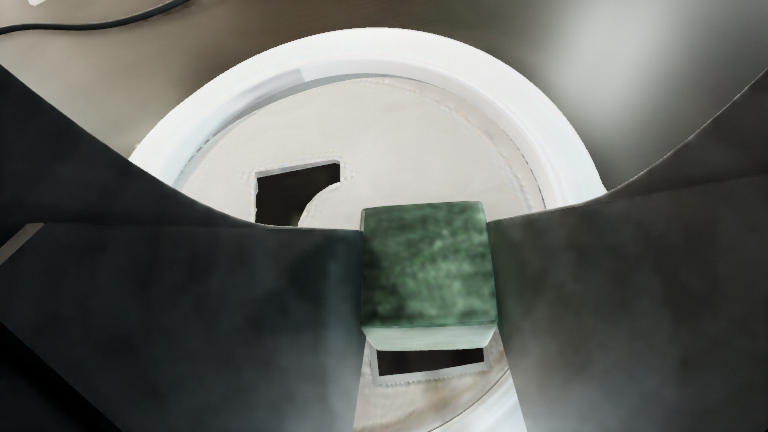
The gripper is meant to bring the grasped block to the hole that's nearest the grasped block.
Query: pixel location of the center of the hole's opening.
(423, 321)
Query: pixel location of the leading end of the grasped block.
(427, 297)
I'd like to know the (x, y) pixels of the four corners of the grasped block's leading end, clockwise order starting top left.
(375, 251), (475, 246), (487, 349), (375, 352)
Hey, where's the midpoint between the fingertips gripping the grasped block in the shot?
(421, 242)
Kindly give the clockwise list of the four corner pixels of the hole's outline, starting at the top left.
(359, 278), (468, 260), (494, 368), (372, 388)
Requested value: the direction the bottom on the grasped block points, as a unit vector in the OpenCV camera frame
[0.12, 0.45, 0.88]
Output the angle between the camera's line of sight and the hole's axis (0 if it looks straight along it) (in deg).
12°
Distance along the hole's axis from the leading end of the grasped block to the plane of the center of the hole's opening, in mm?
Can't tell exactly when looking along the axis: roughly 4 to 19 mm. A look from the side would settle it.
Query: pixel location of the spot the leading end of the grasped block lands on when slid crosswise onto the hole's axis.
(421, 308)
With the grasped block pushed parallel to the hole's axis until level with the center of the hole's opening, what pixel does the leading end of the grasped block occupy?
(428, 310)
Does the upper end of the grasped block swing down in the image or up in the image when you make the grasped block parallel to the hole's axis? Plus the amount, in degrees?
down, 1°
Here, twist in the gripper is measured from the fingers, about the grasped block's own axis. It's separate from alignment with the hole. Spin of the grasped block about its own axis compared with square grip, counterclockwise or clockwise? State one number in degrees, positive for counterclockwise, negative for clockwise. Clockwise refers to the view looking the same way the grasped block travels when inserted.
-1
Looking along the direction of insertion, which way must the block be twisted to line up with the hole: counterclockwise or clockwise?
counterclockwise
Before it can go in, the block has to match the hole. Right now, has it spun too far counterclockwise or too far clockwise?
clockwise
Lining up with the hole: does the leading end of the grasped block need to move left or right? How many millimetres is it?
left, 1.8 mm
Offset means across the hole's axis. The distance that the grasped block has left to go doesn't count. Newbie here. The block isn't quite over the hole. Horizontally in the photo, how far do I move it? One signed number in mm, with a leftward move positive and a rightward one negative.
+1.8 mm
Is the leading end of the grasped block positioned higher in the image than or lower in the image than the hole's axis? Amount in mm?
higher, 3.1 mm
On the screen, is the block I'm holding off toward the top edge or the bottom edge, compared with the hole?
top
